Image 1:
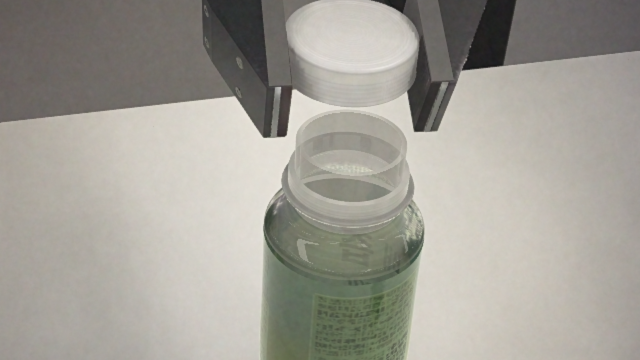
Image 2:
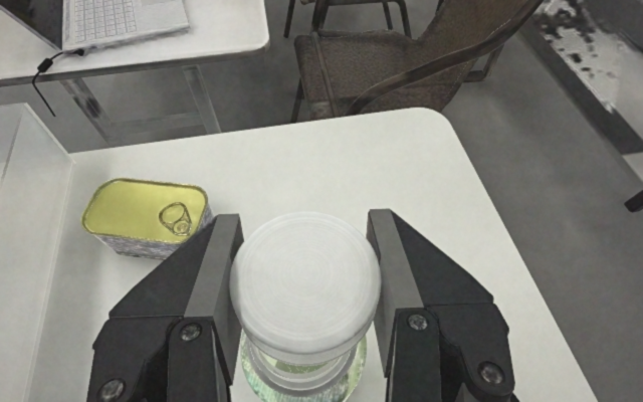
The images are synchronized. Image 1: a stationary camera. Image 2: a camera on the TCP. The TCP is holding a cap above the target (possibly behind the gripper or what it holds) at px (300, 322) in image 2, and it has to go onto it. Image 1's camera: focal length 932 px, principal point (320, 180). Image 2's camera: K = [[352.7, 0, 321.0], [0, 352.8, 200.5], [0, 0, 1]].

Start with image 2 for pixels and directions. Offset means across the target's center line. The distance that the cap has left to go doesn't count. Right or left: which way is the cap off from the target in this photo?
It's off to the right.
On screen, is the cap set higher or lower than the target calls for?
higher
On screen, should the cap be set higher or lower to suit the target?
lower
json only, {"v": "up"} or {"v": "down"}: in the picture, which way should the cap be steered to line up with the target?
{"v": "down"}
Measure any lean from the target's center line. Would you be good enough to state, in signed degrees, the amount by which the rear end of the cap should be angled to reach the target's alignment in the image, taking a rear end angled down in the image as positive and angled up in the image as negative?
+3°
